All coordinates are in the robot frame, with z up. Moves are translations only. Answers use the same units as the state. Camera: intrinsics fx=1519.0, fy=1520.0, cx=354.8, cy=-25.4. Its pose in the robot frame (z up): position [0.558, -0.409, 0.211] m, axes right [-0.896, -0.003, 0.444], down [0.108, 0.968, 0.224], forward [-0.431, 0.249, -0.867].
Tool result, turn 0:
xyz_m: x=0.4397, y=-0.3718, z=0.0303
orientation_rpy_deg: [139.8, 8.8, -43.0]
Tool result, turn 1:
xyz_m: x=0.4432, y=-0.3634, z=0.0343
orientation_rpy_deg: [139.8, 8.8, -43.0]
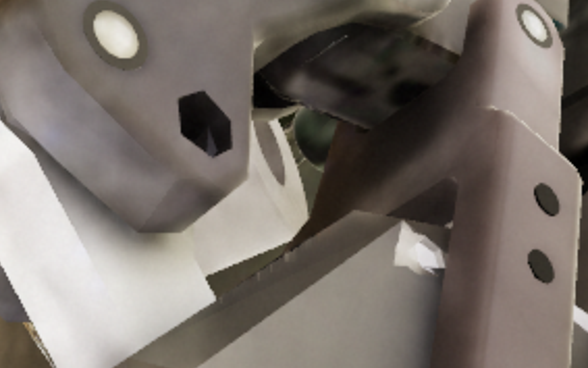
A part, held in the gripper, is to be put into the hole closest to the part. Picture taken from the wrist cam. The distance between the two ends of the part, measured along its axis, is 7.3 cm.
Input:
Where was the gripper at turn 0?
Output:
x=0.4397, y=-0.3718, z=0.0303

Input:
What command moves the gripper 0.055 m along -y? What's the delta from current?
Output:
x=0.0000, y=-0.0550, z=0.0000
